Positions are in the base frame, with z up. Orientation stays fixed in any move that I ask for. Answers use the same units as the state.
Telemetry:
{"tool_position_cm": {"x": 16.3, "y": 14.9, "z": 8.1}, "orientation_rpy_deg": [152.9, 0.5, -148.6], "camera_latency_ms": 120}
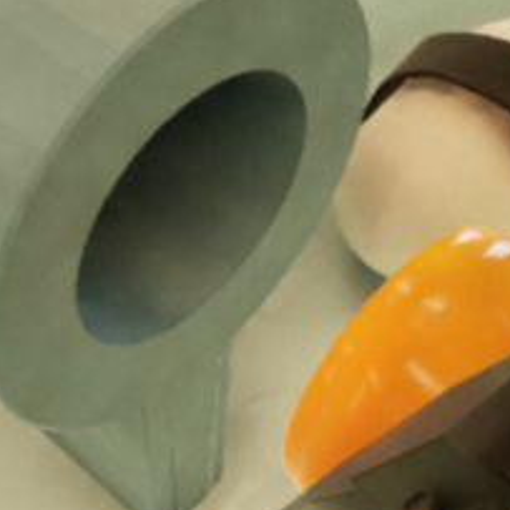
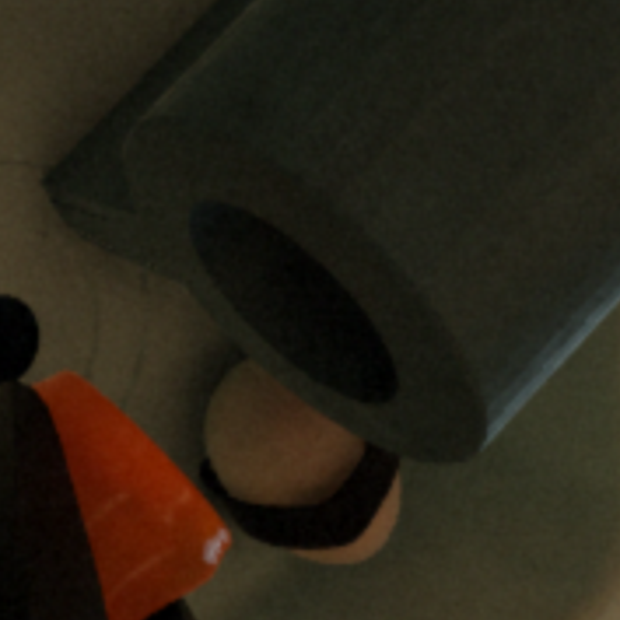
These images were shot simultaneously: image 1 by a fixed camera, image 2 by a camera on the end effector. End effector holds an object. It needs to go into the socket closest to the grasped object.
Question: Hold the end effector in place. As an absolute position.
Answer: {"x": 16.3, "y": 14.9, "z": 8.1}
